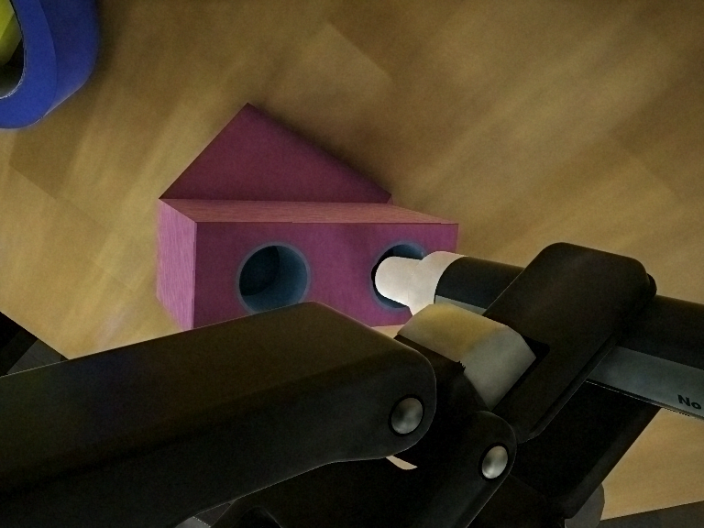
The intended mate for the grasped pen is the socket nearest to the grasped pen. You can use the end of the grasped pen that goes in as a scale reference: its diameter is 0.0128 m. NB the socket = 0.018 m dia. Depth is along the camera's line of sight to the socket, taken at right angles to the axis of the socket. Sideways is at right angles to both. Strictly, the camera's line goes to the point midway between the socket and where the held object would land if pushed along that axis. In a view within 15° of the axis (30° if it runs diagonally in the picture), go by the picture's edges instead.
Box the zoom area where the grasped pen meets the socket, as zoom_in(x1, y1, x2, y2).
zoom_in(220, 180, 490, 450)
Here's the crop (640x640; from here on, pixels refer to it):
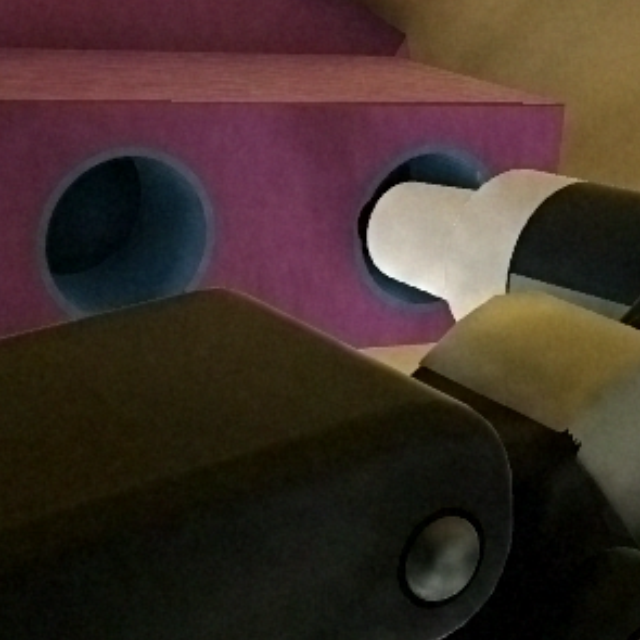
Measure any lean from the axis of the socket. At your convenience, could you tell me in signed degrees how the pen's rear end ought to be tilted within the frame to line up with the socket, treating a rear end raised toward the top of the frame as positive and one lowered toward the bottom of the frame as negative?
-6.3°
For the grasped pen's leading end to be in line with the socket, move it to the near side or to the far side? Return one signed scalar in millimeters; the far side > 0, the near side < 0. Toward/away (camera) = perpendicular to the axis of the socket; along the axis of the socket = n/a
+12.0
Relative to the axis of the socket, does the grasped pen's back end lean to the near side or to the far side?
far side
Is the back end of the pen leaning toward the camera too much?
No
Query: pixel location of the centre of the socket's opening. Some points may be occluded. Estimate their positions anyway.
(429, 229)
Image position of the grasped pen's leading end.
(369, 220)
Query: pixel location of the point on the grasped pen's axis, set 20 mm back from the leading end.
(495, 254)
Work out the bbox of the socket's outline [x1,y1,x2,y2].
[361, 152, 495, 303]
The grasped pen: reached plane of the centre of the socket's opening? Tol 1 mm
no
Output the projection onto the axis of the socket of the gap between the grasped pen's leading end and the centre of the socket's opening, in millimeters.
6.5
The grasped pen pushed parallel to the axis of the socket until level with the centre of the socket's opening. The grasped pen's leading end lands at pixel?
(342, 207)
